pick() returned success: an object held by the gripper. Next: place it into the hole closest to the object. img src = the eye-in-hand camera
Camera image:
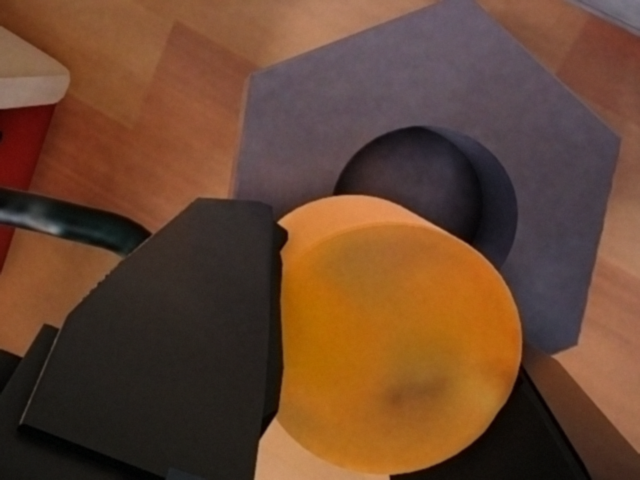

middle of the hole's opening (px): x=425, y=217
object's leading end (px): x=350, y=291
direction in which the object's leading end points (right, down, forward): [-0.13, -0.18, 0.98]
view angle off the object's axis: 17°
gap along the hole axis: 10.9 mm
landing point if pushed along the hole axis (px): x=337, y=274
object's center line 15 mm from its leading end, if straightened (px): x=374, y=322
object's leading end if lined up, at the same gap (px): x=447, y=228
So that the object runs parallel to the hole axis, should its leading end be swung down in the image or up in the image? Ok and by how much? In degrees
1° down
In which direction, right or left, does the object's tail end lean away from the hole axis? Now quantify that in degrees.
0°
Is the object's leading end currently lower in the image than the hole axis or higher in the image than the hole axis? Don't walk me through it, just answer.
lower
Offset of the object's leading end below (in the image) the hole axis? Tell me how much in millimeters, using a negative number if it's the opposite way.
8.1
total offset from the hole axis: 15.2 mm
